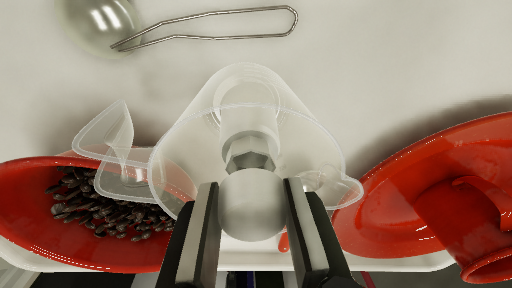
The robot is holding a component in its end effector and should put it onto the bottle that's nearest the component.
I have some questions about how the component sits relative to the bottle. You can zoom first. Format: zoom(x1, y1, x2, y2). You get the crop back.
zoom(180, 120, 330, 270)
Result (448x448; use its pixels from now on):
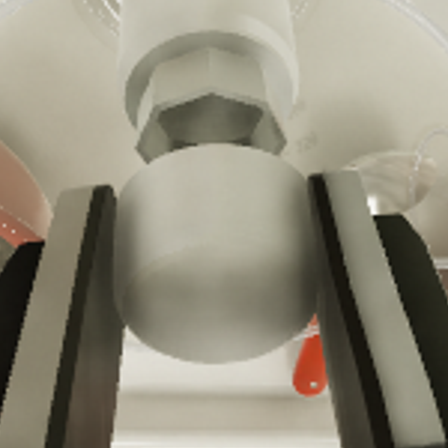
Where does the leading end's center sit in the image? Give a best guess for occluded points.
(216, 223)
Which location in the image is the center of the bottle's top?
(211, 145)
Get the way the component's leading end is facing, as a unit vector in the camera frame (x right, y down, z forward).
[-0.04, -0.54, 0.84]
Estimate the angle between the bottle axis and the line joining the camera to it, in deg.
44°
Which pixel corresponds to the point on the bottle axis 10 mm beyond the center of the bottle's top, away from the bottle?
(214, 189)
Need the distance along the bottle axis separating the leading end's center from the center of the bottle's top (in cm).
1.4 cm
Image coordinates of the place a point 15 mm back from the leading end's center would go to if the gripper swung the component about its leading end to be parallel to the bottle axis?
(221, 313)
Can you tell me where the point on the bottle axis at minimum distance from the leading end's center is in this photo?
(215, 210)
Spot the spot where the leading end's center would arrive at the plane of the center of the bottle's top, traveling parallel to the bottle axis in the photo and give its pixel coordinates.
(213, 157)
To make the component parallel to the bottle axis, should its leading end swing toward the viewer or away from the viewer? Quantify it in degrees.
toward, 4°
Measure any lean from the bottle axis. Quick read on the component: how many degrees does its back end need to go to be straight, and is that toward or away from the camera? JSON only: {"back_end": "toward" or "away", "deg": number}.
{"back_end": "away", "deg": 4}
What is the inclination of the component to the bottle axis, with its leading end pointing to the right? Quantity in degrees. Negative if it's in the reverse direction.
1
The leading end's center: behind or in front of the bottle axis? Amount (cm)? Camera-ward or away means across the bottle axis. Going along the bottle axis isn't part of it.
behind, 0.3 cm
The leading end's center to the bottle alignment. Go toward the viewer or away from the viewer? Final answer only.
toward
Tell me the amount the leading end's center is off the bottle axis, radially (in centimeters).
0.3 cm
